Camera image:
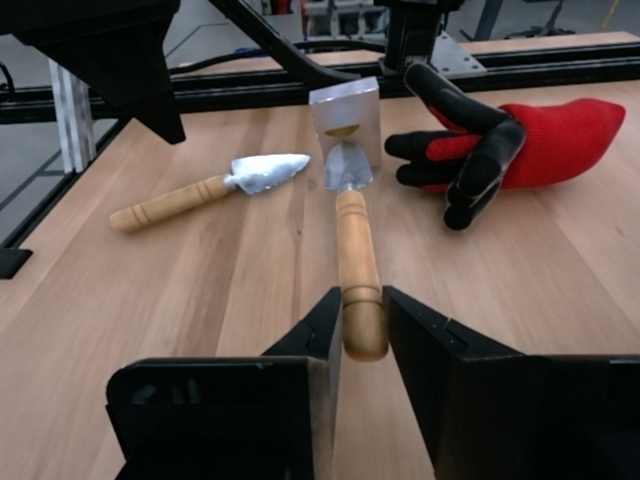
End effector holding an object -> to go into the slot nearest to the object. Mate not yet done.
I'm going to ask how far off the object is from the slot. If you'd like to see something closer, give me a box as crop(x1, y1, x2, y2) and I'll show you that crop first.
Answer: crop(260, 100, 390, 230)
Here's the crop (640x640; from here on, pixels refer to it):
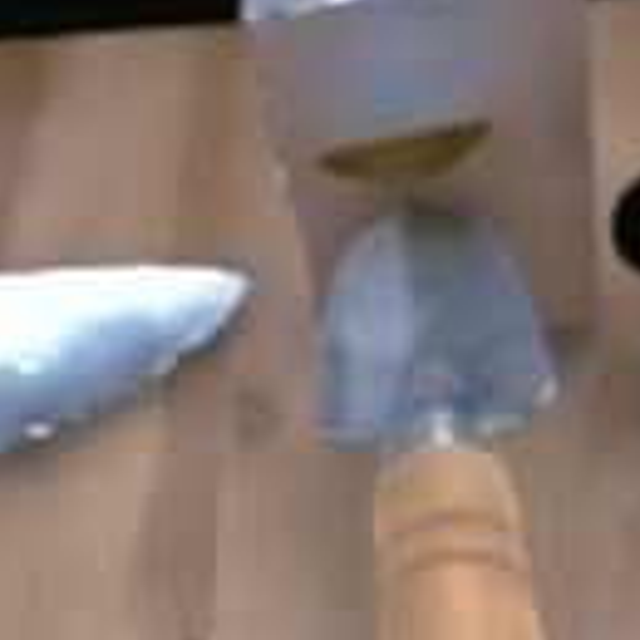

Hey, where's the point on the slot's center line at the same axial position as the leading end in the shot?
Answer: (406, 164)

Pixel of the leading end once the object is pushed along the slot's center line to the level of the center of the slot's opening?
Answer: (410, 195)

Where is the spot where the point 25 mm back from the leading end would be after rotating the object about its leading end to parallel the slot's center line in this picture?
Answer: (419, 288)

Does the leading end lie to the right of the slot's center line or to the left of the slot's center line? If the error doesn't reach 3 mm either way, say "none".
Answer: none

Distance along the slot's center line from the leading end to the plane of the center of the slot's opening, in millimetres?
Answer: 1.4 mm

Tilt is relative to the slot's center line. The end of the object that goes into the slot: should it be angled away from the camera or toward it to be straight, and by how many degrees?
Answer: Toward the camera, 5.5°

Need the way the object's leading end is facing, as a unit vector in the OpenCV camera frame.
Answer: [0.01, -0.72, 0.69]

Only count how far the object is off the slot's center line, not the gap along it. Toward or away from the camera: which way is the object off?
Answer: Away from the camera

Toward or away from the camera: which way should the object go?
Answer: Toward the camera

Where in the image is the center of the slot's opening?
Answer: (405, 160)

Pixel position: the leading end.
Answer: (410, 199)
